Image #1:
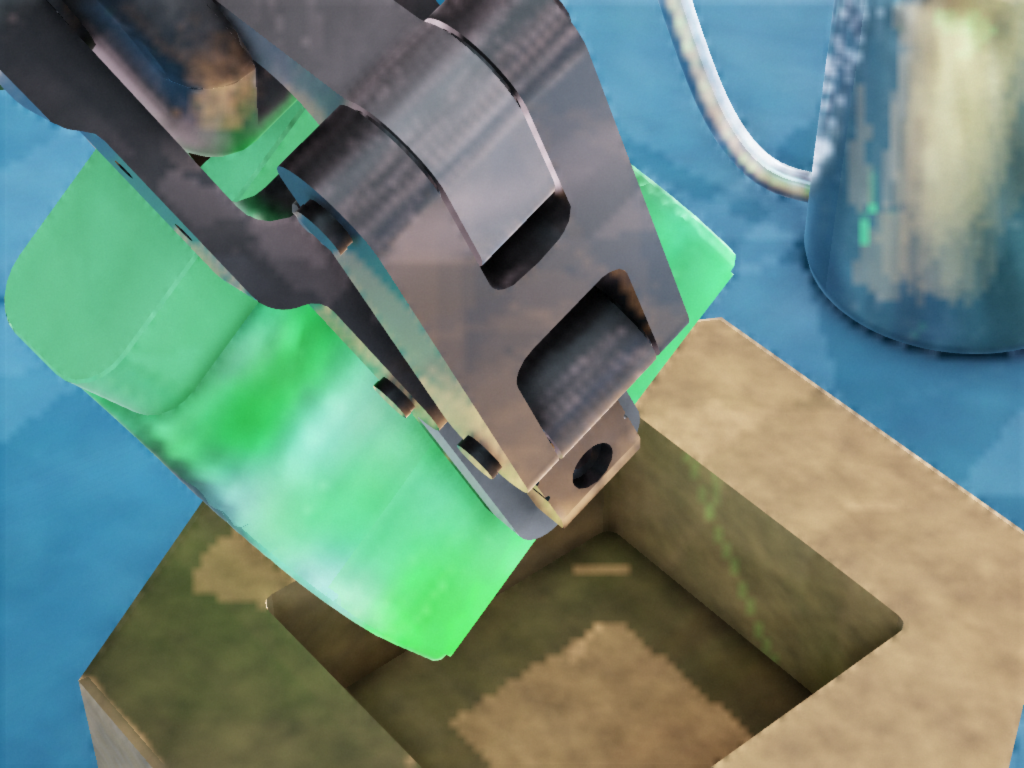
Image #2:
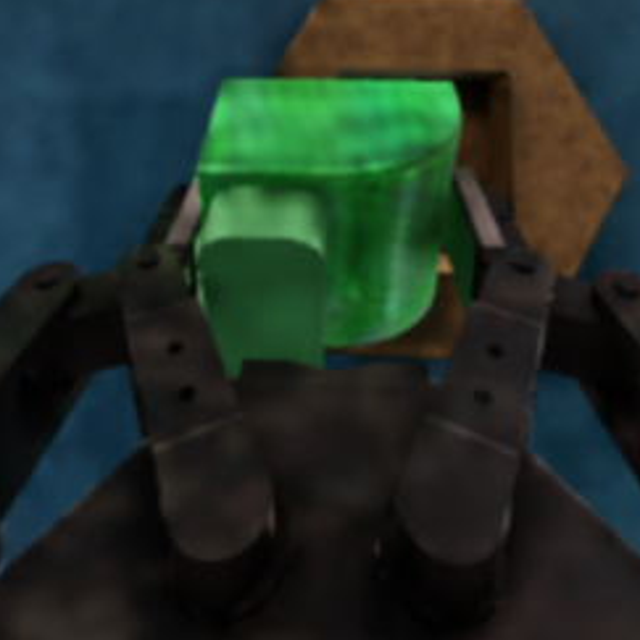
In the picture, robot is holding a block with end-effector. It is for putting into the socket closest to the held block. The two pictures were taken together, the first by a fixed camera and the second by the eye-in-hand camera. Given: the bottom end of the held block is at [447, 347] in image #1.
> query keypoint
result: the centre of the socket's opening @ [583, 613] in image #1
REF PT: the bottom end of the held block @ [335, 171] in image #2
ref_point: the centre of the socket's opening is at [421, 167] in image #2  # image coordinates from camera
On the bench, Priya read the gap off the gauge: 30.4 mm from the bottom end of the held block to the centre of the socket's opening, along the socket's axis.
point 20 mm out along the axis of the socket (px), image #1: [586, 514]
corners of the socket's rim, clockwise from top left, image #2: [333, 66], [510, 70], [515, 274], [328, 268]
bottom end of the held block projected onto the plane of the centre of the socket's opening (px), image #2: [335, 165]
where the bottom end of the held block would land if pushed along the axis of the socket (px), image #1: [452, 500]

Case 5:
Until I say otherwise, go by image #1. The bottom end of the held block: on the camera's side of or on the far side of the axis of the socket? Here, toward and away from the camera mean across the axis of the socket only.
far side

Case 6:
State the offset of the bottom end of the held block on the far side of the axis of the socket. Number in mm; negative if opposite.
22.9

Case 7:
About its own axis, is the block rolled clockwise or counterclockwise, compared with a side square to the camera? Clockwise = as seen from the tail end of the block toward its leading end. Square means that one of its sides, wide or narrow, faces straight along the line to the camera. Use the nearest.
clockwise

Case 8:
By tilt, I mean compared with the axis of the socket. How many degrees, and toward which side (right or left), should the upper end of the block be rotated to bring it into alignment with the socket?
29° to the right

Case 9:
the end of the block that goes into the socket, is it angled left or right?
right

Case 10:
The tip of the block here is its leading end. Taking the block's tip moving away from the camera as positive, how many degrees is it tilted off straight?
28°

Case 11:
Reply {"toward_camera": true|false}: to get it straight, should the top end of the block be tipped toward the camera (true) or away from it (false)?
{"toward_camera": false}

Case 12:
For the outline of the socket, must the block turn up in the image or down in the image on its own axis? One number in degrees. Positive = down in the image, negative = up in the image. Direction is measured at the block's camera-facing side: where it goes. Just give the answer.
0

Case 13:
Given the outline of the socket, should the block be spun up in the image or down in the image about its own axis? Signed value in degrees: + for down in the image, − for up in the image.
0
